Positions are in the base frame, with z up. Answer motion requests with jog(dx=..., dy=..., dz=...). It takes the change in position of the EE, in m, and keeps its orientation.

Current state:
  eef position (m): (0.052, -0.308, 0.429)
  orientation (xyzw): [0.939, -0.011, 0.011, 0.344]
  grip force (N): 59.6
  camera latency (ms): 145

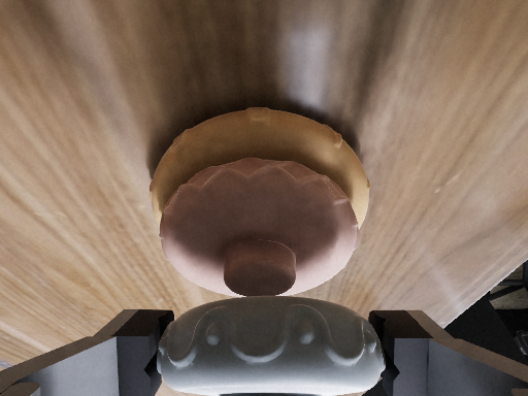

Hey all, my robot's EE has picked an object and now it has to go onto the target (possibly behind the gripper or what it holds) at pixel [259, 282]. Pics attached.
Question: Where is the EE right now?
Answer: (0.052, -0.308, 0.429)
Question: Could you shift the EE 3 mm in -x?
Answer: jog(dx=-0.003, dy=0.000, dz=0.000)
